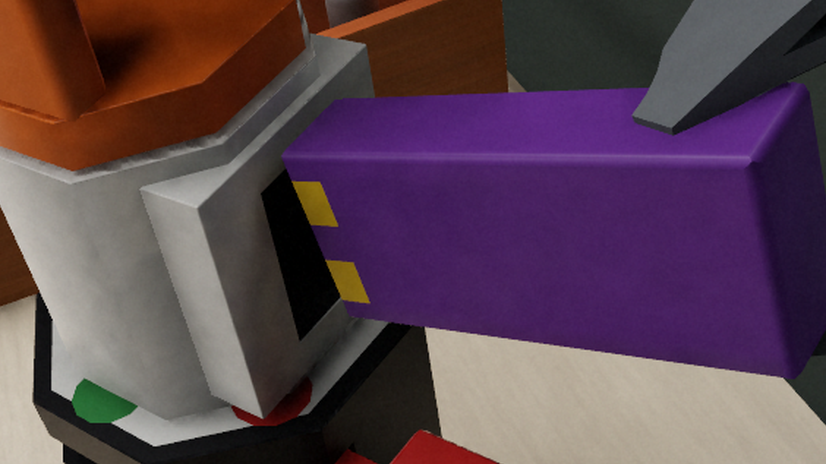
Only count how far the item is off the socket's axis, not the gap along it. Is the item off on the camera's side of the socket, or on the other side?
the camera's side

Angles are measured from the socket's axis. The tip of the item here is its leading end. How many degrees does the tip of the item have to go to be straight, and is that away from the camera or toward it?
8°, toward the camera

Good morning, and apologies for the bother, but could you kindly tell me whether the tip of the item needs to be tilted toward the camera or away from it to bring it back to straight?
Toward

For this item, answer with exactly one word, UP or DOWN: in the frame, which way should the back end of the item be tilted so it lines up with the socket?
DOWN

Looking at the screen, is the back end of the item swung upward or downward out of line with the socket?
upward

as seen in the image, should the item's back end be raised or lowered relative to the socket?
it should be lowered.

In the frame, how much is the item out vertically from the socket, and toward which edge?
4 mm, toward the top edge

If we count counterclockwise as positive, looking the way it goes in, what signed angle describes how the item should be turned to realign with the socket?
2°

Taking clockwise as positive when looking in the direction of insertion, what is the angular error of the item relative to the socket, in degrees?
2°
